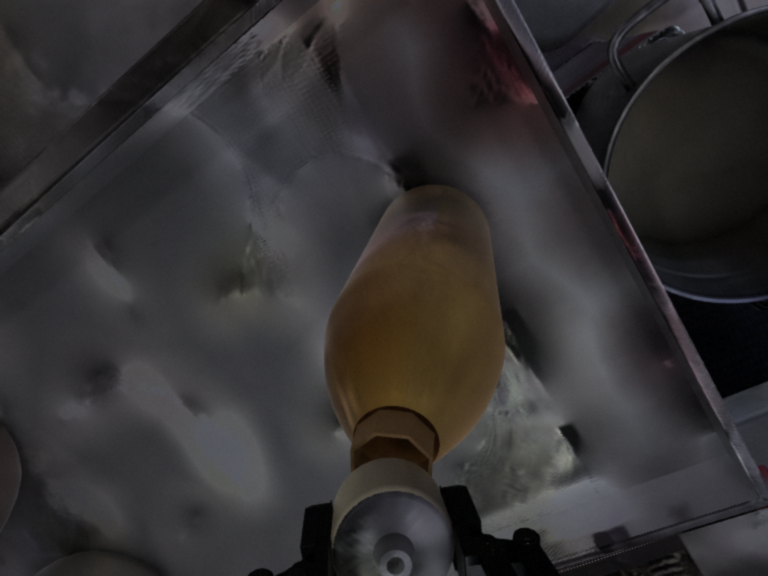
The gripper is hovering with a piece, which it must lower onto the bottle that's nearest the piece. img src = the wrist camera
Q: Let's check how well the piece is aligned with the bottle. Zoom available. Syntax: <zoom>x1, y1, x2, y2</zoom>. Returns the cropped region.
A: <zoom>310, 366, 520, 576</zoom>
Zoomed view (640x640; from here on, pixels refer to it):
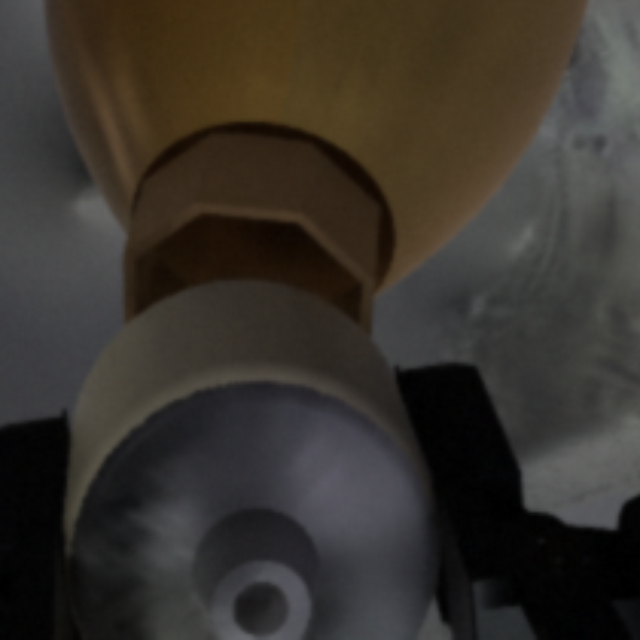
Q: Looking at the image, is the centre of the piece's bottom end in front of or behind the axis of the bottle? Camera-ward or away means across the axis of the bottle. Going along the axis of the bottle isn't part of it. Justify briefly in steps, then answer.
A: Leading end at (239, 440), bottle at (246, 308)
Gap along the axis ≈ 13.8 mm
Pushed straight on, it lands at (254, 347)
Its miss has a component of 36.9 px away from the viewer
Scale that way ≈ 6.51 px/mm
Offset = 36.9 / 6.51 = 5.7 mm
So: Behind
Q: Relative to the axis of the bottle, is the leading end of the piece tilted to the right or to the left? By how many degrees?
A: Left, 7°
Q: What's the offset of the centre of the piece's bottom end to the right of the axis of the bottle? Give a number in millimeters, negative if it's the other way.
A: 1.6
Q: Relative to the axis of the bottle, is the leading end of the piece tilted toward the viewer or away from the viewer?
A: Away
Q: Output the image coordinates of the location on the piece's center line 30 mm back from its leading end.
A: (258, 600)
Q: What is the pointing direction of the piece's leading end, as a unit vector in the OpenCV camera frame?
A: [-0.05, -0.03, 1.00]
